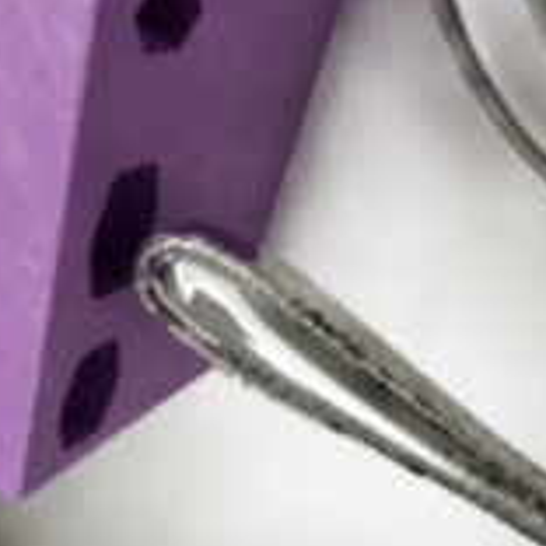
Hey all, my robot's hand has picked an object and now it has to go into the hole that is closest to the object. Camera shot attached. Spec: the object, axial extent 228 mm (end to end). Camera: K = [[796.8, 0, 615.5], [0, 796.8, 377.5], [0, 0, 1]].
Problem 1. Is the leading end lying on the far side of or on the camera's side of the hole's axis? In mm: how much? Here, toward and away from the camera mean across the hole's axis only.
1.0 mm to the far side
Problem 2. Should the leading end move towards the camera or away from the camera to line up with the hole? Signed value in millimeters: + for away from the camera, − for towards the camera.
-1.0
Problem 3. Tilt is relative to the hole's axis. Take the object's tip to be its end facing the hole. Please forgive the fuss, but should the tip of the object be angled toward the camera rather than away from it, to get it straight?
No
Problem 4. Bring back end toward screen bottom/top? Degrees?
Toward screen top, 2°
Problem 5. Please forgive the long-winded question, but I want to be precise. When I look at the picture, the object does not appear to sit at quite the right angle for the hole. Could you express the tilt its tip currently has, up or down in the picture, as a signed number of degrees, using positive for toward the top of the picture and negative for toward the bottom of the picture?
+2°
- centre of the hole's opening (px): (124, 233)
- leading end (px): (147, 248)
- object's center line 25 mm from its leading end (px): (296, 346)
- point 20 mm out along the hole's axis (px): (246, 307)
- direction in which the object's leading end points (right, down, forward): [-0.82, -0.56, -0.11]
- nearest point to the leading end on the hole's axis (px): (145, 245)
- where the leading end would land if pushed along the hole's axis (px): (126, 236)
